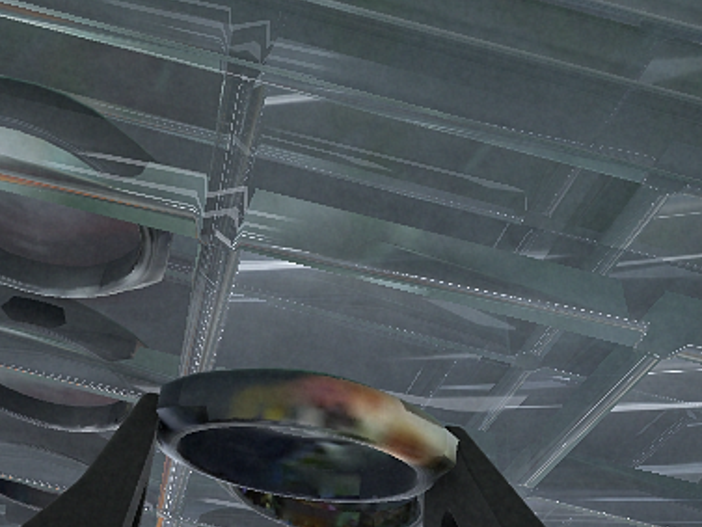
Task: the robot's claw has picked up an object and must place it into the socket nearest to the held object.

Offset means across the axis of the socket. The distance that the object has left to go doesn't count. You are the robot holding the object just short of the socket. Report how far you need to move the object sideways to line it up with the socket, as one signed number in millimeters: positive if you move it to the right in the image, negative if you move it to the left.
+13.9 mm

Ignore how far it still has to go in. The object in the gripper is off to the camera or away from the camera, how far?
Away from the camera, 2.1 mm.

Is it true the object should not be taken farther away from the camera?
Yes

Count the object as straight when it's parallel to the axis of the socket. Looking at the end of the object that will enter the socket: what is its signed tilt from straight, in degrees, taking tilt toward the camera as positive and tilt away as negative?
10°

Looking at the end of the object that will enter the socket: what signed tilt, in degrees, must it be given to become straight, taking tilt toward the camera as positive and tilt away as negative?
-10°

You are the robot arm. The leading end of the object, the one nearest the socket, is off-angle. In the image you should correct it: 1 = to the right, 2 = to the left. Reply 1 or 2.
1

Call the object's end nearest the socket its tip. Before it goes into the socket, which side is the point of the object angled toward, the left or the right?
It's angled toward the left.
